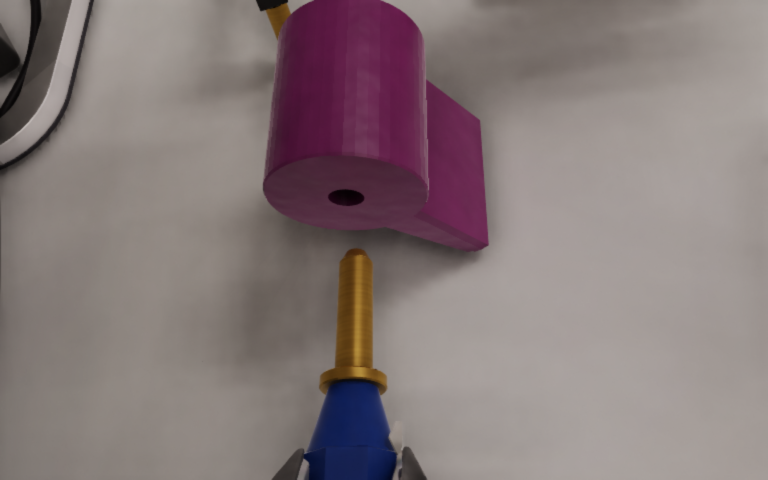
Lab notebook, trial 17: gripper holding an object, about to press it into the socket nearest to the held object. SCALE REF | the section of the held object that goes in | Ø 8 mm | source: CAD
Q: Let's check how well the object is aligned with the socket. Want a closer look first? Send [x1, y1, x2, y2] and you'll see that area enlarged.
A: [160, 150, 470, 460]
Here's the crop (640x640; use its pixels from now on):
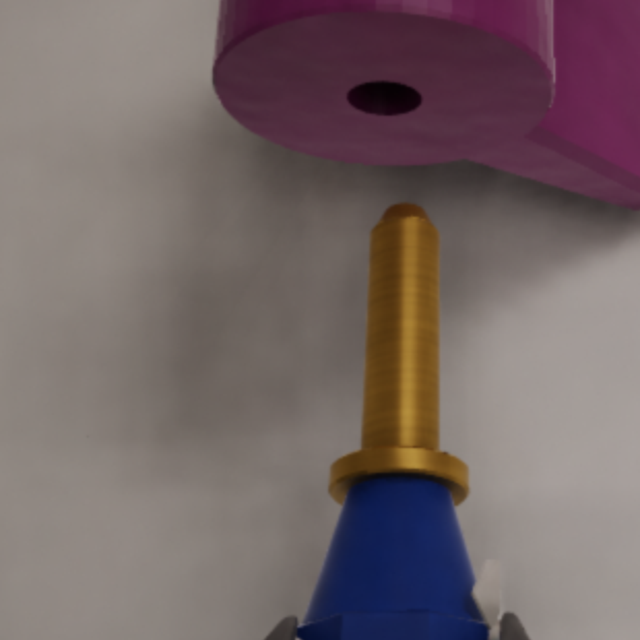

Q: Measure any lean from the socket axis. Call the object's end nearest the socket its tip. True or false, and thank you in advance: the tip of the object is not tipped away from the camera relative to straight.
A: False

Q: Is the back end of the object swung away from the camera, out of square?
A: No

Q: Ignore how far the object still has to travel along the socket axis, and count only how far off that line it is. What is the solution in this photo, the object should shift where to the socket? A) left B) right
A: A

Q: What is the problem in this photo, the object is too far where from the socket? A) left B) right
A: B

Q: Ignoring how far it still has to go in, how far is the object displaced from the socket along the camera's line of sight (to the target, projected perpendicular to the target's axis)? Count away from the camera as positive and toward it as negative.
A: +3.8 mm

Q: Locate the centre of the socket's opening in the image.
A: (384, 98)

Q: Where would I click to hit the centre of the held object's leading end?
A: (405, 212)

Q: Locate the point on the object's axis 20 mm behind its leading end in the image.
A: (401, 373)

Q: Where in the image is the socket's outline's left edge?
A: (346, 97)

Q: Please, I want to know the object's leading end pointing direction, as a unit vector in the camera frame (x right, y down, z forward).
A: [-0.01, -0.83, 0.55]

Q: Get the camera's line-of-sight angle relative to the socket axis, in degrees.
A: 63

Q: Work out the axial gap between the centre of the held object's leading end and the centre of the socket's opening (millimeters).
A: 12.5

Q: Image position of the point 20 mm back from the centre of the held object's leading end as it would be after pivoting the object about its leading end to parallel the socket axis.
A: (400, 384)

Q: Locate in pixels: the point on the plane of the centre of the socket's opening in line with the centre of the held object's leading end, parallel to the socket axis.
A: (408, 114)
